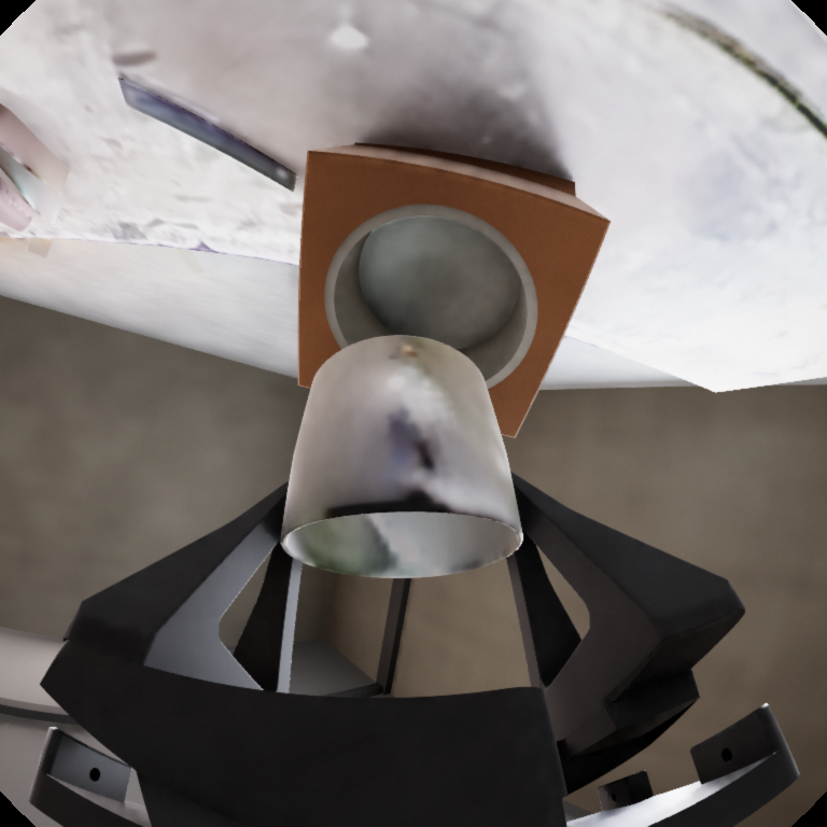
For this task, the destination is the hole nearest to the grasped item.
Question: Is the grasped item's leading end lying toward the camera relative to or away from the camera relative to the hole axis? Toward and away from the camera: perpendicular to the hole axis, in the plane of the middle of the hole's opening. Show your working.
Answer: Leading end at [399, 397], hole at [429, 313]
Gap along the axis ≈ 19.8 mm
Pushed straight in, it lands at [409, 364]
Its miss has a component of 55.0 px away from the camera
Scale that way ≈ 2.4 px/mm
Offset = 55.0 / 2.4 = 22.9 mm
Final answer: Away
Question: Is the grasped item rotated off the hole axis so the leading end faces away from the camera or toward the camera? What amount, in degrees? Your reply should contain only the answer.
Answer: Toward, 10°
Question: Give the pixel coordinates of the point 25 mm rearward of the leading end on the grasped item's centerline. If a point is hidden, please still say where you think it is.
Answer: [401, 463]
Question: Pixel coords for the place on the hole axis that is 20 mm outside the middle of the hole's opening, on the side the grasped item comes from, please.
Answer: [420, 342]
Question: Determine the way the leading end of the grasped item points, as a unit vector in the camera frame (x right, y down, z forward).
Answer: [-0.04, -0.81, 0.59]
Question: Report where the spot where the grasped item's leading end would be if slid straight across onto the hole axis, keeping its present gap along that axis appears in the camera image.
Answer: [421, 341]
